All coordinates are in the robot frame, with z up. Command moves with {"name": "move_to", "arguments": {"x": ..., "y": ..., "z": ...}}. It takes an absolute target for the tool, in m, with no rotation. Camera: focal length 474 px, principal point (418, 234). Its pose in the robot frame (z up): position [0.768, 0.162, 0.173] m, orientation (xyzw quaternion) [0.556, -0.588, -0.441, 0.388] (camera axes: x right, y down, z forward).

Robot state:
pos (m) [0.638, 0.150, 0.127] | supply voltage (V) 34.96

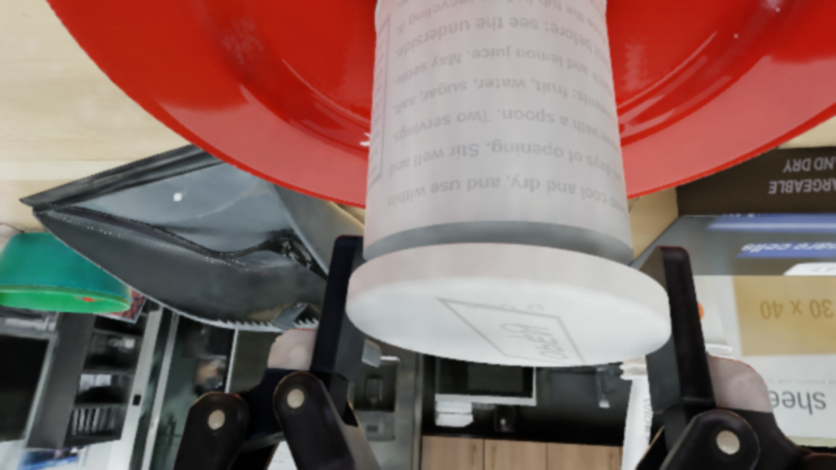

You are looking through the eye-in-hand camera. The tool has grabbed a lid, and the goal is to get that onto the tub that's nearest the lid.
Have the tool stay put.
{"name": "move_to", "arguments": {"x": 0.638, "y": 0.150, "z": 0.127}}
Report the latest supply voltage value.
34.96 V
